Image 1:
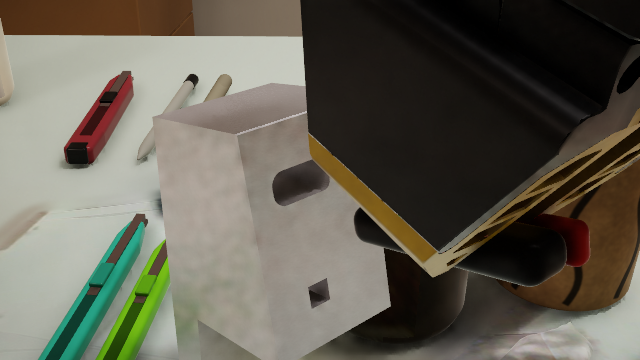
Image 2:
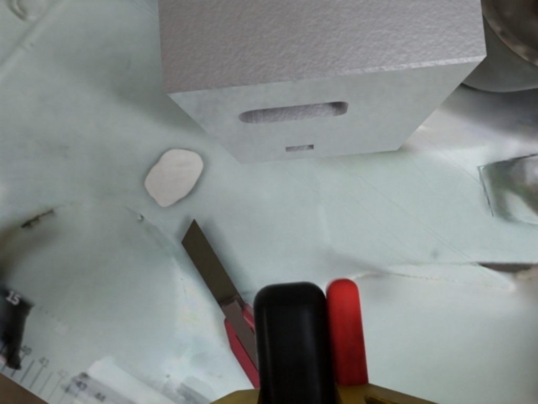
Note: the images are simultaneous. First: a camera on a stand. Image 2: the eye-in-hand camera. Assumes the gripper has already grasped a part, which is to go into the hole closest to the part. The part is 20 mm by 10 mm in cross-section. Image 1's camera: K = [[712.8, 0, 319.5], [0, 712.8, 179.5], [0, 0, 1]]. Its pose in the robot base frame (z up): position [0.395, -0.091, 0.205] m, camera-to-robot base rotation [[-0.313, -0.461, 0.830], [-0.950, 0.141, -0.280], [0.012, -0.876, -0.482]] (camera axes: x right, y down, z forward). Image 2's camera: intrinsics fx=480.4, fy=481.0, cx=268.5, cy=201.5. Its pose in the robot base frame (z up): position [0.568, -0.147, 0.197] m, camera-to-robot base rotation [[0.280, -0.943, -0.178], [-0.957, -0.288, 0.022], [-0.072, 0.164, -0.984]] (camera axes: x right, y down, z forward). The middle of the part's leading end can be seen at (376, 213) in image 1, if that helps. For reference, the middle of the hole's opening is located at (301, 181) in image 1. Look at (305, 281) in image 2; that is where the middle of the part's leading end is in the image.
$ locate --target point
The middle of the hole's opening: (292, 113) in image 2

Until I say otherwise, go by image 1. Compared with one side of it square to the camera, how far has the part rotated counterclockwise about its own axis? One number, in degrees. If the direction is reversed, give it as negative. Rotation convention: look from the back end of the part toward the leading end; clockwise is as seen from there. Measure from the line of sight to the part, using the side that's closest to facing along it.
+26.7
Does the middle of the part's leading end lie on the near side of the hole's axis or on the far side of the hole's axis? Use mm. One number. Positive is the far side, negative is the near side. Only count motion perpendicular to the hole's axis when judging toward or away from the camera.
+1.3
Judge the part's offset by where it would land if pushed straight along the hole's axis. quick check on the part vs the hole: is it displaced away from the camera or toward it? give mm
away from the camera, 1.3 mm
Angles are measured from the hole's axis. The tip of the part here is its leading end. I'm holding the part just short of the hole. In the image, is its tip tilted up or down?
Down
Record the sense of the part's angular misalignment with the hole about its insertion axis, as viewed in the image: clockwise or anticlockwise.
clockwise
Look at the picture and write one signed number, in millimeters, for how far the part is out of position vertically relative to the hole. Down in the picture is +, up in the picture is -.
+2.9 mm
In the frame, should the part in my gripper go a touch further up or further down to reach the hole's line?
up
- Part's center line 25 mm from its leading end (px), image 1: (452, 230)
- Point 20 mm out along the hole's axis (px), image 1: (346, 193)
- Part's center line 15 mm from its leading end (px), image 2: (312, 362)
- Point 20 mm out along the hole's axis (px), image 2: (301, 219)
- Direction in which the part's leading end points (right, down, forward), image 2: [-0.09, -0.99, 0.12]
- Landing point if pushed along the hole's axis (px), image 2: (292, 117)
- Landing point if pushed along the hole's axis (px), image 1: (302, 191)
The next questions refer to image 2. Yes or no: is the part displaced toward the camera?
No
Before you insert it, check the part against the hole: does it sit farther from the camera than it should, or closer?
Farther
